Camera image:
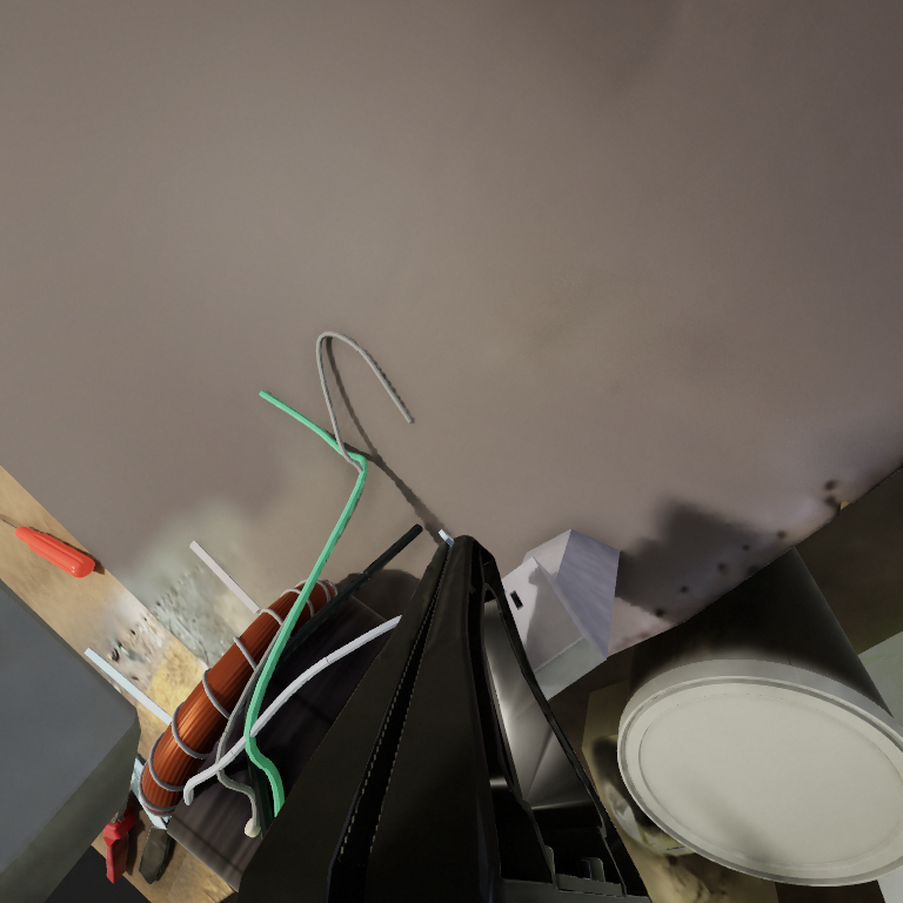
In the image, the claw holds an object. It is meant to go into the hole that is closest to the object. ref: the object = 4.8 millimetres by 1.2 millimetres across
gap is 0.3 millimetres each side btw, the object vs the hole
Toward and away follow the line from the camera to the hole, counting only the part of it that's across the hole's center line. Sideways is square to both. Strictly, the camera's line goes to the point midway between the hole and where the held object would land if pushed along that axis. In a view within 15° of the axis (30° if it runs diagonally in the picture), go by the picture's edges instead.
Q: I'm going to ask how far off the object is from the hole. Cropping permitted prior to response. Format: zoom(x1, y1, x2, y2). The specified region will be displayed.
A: zoom(440, 540, 560, 660)
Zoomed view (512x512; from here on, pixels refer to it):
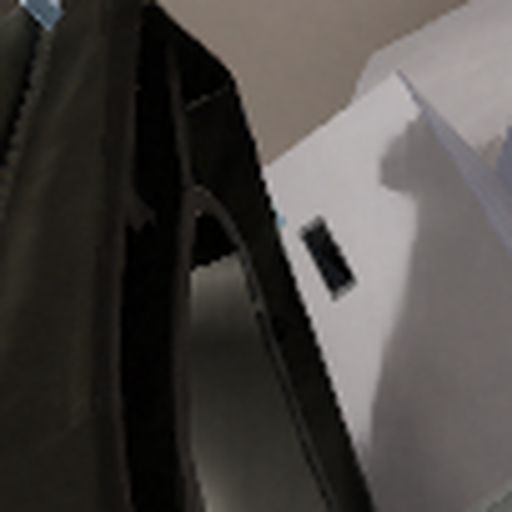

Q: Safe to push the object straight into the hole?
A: No. Turn the object 11 degrees clockwise, as seen from its rear end. Then slide it straight in.
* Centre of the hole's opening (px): x=327, y=257
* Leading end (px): x=265, y=208
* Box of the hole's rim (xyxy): [302, 221, 353, 294]
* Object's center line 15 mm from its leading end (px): x=153, y=106
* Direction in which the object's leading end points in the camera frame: [0.54, 0.60, 0.59]
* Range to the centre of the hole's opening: 15.5 cm
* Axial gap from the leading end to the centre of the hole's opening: 9 mm
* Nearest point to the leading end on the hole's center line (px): x=266, y=201
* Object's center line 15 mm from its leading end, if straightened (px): x=152, y=106
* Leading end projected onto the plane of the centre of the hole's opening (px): x=327, y=263
